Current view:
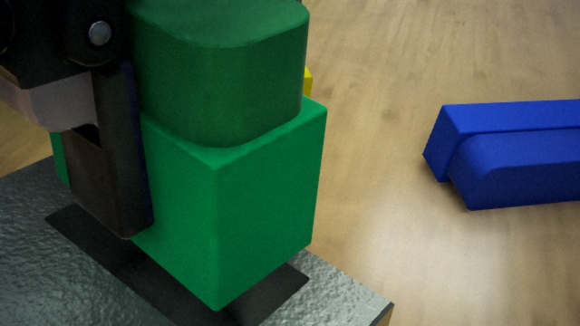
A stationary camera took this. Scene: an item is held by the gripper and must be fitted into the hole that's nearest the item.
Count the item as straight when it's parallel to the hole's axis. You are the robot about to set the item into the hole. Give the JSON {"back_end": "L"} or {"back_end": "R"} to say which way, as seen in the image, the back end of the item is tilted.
{"back_end": "L"}

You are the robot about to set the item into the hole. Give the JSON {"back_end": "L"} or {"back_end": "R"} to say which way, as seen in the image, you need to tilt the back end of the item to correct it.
{"back_end": "R"}
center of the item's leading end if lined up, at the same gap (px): (173, 219)
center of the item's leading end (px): (179, 208)
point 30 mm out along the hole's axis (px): (172, 151)

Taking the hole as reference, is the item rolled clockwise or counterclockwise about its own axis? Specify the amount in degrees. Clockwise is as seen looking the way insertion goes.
clockwise, 4°

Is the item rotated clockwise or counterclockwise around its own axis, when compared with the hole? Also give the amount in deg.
clockwise, 4°
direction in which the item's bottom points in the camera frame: [-0.07, 0.81, 0.59]
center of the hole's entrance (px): (173, 248)
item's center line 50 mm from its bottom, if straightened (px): (178, 20)
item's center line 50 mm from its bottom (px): (169, 22)

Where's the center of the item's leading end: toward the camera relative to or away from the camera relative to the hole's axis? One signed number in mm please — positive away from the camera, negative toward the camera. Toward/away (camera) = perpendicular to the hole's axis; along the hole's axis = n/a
4

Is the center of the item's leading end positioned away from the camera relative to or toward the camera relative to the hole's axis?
away
